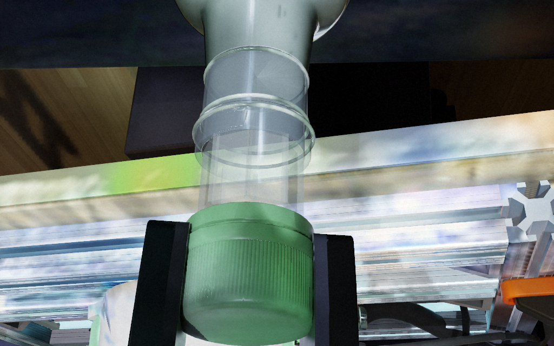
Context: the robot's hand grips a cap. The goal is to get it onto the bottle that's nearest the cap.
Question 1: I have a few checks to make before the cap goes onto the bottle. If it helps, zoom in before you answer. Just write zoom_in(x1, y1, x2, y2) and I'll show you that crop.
zoom_in(180, 96, 430, 346)
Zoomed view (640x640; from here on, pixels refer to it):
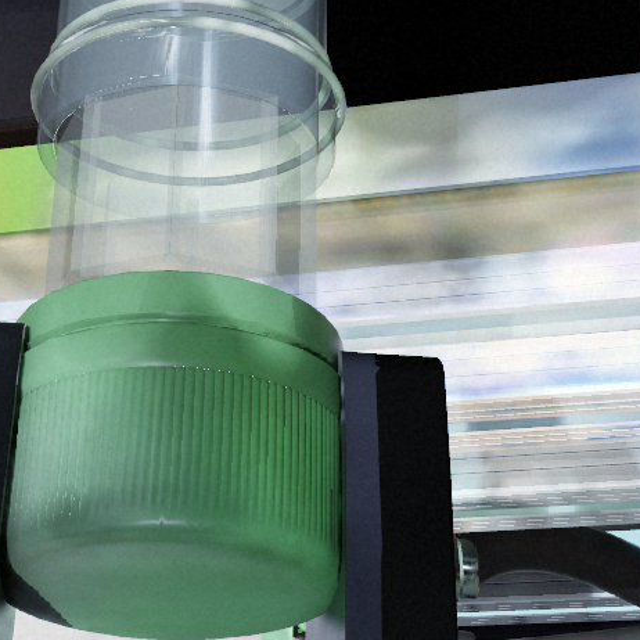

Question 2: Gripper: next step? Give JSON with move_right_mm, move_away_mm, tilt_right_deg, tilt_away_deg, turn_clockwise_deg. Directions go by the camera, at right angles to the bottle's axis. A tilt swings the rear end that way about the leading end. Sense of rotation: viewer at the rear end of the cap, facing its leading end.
{"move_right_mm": 0.0, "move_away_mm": -0.2, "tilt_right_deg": 0, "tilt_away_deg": 4, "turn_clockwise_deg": 0}
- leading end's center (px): (177, 349)
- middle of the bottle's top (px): (179, 312)
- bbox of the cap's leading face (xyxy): [11, 268, 343, 417]
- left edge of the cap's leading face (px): (10, 343)
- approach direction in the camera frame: [0.02, -0.88, 0.47]
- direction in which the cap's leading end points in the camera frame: [0.01, -0.85, 0.53]
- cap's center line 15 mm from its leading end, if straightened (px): (168, 547)
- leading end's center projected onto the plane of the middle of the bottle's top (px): (179, 313)
